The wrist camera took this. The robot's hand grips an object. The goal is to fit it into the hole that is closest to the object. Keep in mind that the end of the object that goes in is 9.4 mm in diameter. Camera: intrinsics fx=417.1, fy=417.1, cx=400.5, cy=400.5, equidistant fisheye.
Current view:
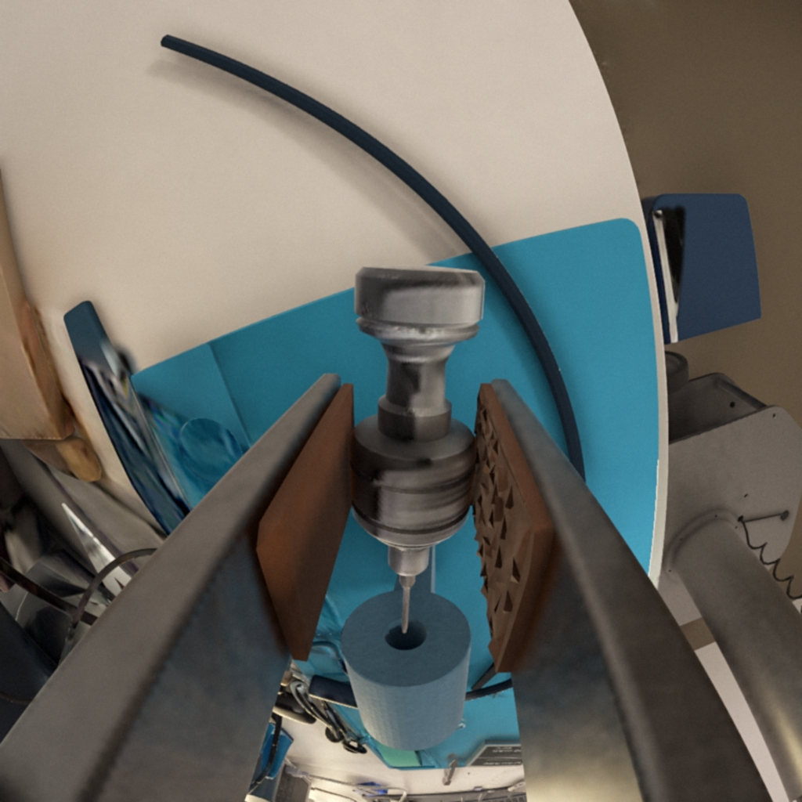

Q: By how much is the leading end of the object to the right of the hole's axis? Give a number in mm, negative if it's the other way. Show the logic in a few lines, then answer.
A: Leading end at (404, 632), hole at (405, 633)
Gap along the axis ≈ 5.1 mm
Pushed straight in, it lands at (405, 642)
Its miss has a component of 1.2 px to the left
Scale that way ≈ 3.52 px/mm
Offset = 1.2 / 3.52 = 0.3 mm
So: -0.3
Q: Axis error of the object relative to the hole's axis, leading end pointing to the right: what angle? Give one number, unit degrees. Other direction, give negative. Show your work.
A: Leading end at (404, 632)
50 mm back along its center line: (412, 480)
If it were straight, that would be at (392, 481)
The difference has a component of 20.3 px to the right
At about 4.88 px/mm, that's 20.3 / 4.88 = 4.2 mm
Its tail end leans asin(4.2 / 50) = 5° that way, so its leading end points to the left
So: -5
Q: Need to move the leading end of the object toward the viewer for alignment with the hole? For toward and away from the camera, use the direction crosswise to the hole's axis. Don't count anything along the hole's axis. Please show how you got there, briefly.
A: Leading end at (404, 632), hole at (405, 633)
Gap along the axis ≈ 5.1 mm
Pushed straight in, it lands at (405, 642)
Its miss has a component of 9.1 px toward the viewer
Scale that way ≈ 2.67 px/mm
Offset = 9.1 / 2.67 = 3.4 mm
So: no
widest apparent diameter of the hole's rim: 43 px
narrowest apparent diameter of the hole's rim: 32 px
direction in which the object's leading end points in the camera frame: [-0.03, 0.94, 0.35]
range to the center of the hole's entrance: 12.6 cm
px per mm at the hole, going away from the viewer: 2.6
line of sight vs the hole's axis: 38°
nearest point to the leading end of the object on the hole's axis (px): (404, 623)
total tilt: 5°
